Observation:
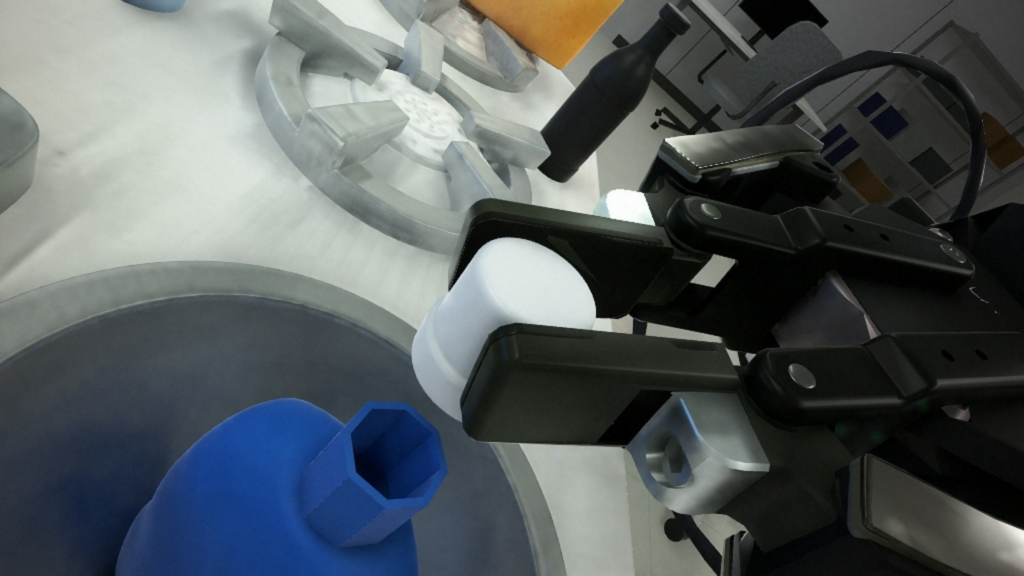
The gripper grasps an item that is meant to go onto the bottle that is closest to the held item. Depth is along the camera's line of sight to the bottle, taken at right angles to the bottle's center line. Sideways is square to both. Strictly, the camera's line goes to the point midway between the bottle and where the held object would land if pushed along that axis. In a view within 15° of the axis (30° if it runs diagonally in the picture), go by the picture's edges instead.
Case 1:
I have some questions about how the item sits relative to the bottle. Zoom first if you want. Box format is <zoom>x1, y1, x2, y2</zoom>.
<zoom>330, 176, 730, 576</zoom>
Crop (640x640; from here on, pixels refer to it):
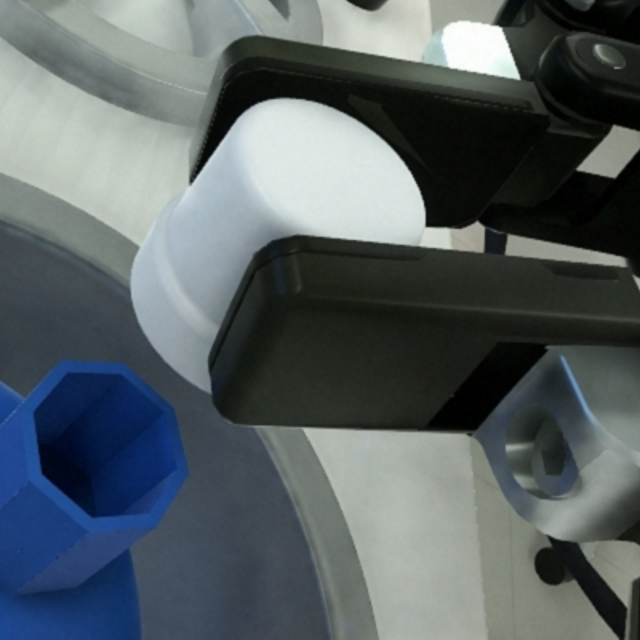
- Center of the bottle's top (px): [107, 441]
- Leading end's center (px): [237, 307]
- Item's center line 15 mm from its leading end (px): [298, 222]
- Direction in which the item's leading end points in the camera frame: [-0.45, 0.66, 0.60]
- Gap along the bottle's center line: 13.1 mm
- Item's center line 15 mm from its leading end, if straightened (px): [319, 233]
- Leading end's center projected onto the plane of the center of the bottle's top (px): [176, 362]
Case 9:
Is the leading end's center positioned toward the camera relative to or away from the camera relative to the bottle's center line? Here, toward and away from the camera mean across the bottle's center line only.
Away
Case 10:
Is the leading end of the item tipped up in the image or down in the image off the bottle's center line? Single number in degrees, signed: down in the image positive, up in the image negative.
9
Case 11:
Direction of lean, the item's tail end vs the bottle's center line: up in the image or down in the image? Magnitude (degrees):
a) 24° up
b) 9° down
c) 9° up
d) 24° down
c
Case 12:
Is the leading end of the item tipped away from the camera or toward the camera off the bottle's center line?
Away
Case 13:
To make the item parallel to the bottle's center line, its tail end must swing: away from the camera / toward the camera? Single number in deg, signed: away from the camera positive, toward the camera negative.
5
